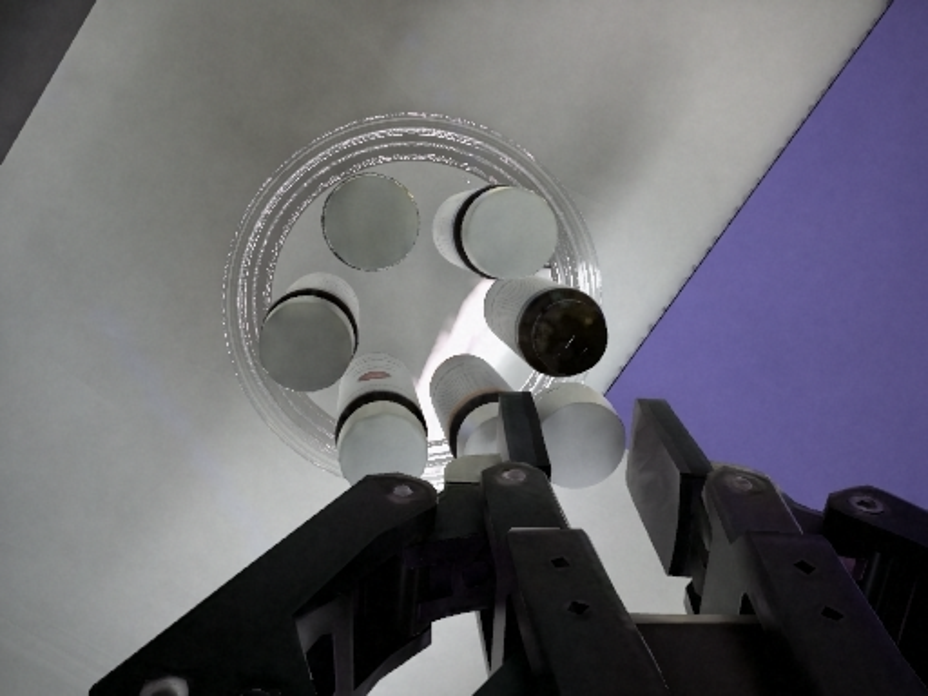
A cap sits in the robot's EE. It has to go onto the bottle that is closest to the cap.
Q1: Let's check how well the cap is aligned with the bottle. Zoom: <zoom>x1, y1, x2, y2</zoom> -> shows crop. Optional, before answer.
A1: <zoom>310, 180, 680, 550</zoom>
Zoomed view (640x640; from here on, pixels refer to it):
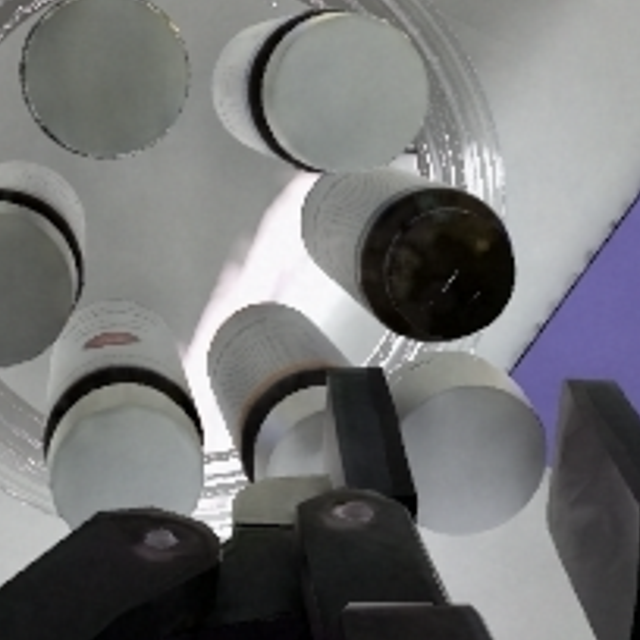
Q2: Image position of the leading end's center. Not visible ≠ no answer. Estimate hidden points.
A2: (441, 420)
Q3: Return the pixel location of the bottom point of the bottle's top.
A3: (453, 338)
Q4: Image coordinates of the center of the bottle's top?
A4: (454, 275)
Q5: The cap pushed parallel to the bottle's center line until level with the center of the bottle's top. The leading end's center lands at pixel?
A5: (419, 398)
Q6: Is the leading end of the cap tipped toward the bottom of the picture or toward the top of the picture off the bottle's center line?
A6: Up
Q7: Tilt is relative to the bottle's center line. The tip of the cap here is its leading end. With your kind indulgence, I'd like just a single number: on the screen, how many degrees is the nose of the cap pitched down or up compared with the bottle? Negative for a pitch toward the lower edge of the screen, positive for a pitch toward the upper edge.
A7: +8°
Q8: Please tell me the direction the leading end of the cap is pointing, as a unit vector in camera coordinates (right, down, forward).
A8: [-0.11, -0.30, 0.95]
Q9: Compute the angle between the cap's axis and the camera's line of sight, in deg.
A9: 27°
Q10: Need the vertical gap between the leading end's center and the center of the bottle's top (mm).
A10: 13 mm
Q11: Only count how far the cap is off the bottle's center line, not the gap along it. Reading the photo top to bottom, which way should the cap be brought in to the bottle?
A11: Toward the top
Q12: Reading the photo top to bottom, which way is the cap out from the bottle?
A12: Toward the bottom
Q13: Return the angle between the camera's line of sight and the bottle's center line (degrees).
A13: 18°
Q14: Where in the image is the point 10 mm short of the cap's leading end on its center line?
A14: (460, 450)
